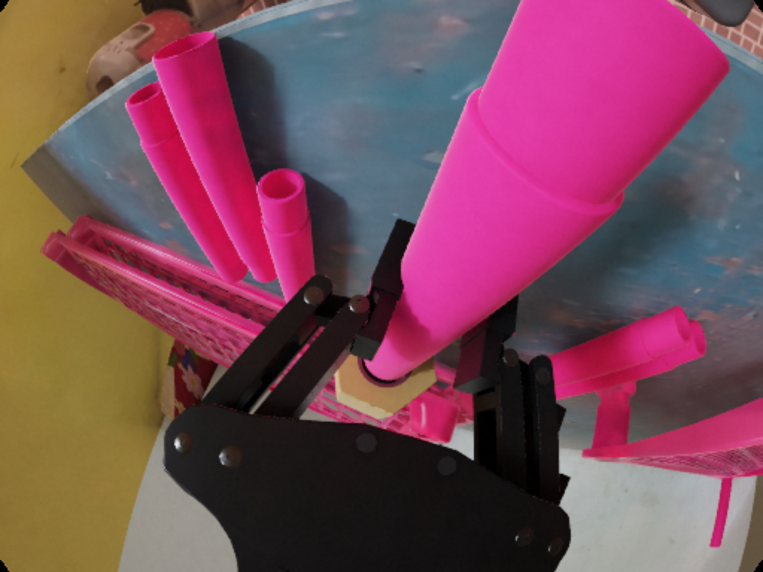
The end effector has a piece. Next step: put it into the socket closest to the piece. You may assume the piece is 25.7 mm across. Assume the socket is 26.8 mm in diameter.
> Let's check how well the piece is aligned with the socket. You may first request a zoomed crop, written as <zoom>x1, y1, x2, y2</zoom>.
<zoom>310, 260, 460, 410</zoom>
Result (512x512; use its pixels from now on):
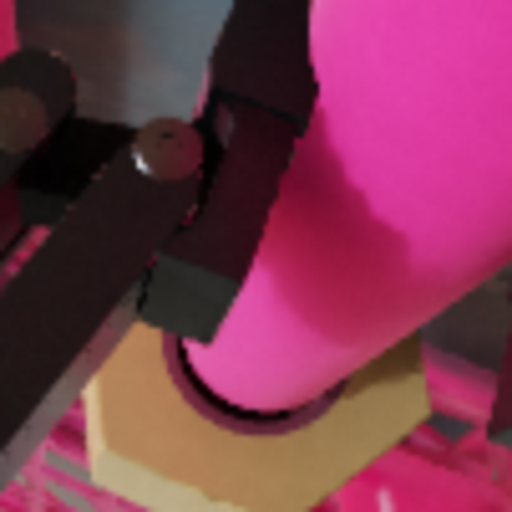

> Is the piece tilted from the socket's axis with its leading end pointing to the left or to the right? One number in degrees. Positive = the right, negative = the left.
1.1

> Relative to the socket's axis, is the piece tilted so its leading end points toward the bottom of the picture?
No

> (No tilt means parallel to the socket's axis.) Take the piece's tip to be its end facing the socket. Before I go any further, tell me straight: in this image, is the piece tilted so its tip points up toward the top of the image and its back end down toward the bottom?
Yes
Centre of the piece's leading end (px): (266, 327)
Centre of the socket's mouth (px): (260, 337)
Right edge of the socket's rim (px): (343, 340)
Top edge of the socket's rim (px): (260, 255)
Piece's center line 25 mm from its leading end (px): (296, 291)
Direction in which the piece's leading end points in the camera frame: [-0.14, 0.40, 0.91]
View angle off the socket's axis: 16.1°
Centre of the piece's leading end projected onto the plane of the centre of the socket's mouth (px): (261, 334)
